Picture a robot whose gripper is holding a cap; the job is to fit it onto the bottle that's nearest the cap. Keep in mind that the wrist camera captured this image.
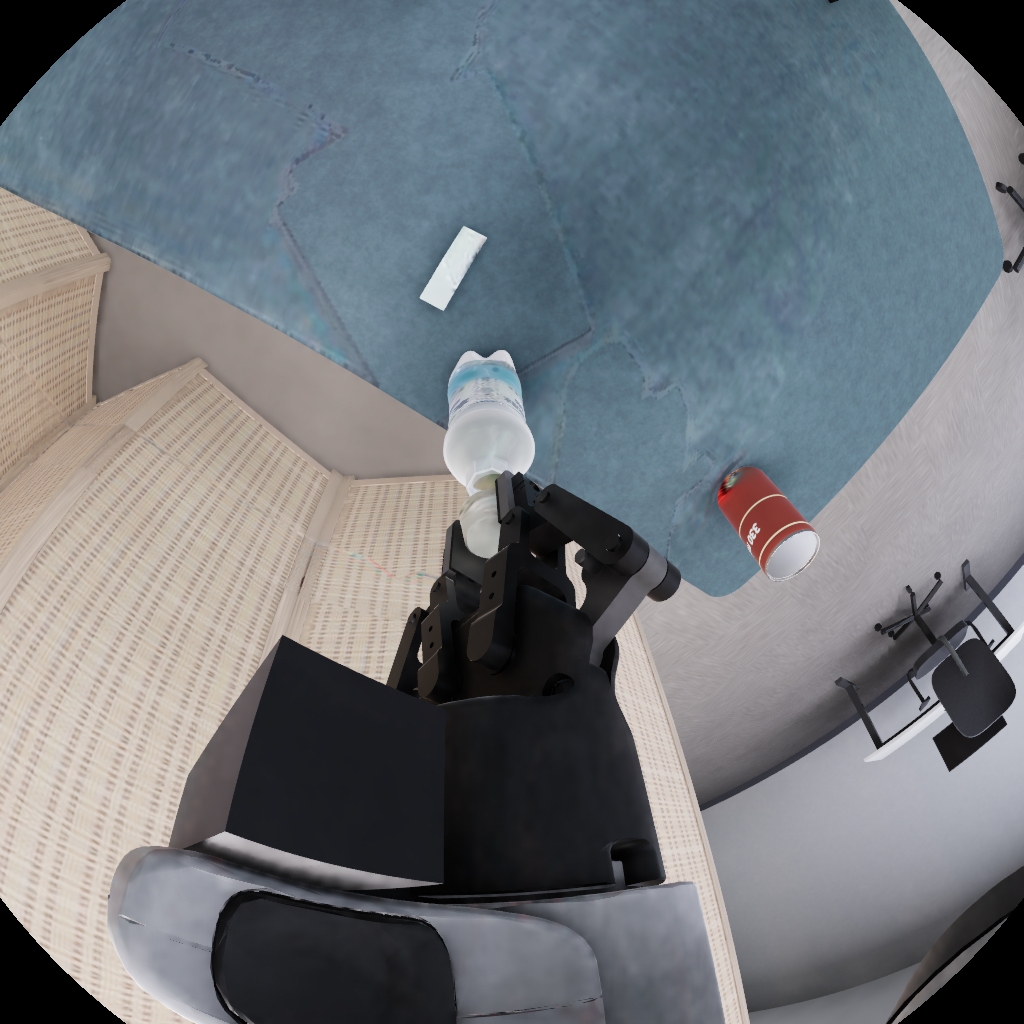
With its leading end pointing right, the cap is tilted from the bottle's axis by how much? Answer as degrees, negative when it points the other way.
-6

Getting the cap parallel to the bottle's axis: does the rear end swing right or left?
Left

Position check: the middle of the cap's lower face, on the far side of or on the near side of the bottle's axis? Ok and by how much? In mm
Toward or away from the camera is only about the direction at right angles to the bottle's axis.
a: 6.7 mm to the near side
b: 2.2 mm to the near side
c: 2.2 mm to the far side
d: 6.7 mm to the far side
b

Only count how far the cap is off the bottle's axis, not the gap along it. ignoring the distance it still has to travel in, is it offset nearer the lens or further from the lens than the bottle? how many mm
nearer the lens, 2.2 mm

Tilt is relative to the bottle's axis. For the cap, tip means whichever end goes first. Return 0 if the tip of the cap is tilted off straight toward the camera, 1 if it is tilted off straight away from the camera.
0

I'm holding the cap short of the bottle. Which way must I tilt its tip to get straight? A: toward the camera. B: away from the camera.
B

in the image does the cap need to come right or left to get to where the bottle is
right

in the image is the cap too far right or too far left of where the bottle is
too far left

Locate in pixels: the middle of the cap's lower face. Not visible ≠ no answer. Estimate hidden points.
[491, 513]

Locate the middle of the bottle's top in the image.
[490, 488]

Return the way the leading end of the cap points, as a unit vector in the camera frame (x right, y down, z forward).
[-0.20, -0.67, 0.71]

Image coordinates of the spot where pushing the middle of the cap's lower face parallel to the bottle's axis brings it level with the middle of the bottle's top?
[488, 485]
